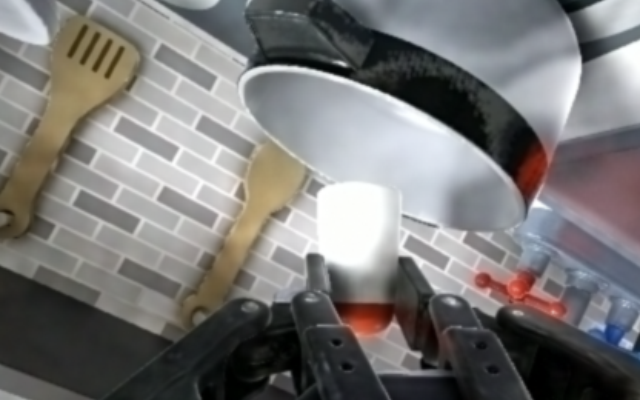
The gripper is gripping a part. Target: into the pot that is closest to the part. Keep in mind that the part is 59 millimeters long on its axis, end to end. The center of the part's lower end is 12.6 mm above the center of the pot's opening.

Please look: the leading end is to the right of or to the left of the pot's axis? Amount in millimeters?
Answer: Right, 1.0 mm
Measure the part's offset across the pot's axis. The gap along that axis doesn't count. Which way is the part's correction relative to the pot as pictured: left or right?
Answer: Left
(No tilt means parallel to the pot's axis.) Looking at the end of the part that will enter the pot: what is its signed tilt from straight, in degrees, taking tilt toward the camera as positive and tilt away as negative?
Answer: -3°
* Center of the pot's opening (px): (370, 164)
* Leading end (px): (358, 191)
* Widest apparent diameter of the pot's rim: 300 px
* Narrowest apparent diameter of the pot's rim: 96 px
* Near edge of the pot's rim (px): (399, 106)
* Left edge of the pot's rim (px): (245, 103)
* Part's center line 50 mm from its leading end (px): (357, 314)
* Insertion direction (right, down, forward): [0.46, -0.89, 0.04]
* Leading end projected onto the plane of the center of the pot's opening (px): (372, 164)
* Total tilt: 26 degrees
